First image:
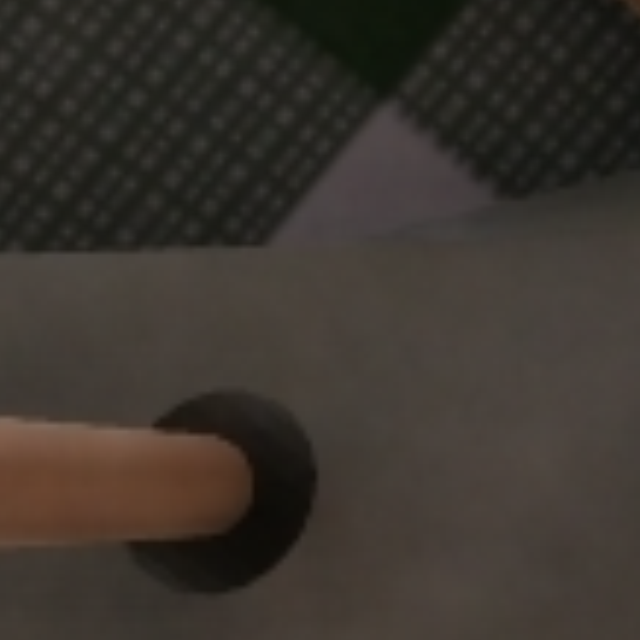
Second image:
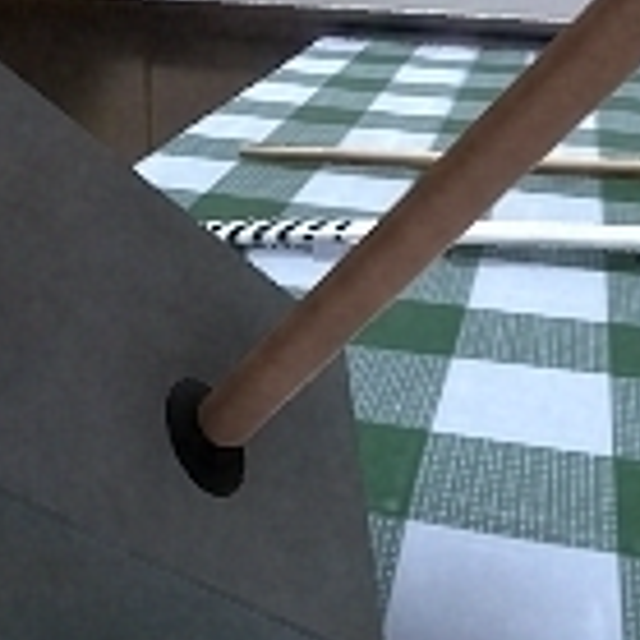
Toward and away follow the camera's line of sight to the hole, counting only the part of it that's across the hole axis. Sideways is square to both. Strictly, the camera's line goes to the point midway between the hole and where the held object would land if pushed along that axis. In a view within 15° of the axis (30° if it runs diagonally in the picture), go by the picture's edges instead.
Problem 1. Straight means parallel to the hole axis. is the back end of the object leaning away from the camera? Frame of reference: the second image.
yes

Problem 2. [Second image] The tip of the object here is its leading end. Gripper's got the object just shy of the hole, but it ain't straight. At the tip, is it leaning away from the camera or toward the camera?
Toward

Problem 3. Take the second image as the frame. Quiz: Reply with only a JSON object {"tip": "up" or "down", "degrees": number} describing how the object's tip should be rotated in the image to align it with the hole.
{"tip": "up", "degrees": 18}

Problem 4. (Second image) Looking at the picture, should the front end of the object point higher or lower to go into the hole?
higher

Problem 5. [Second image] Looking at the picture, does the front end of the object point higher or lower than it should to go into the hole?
lower
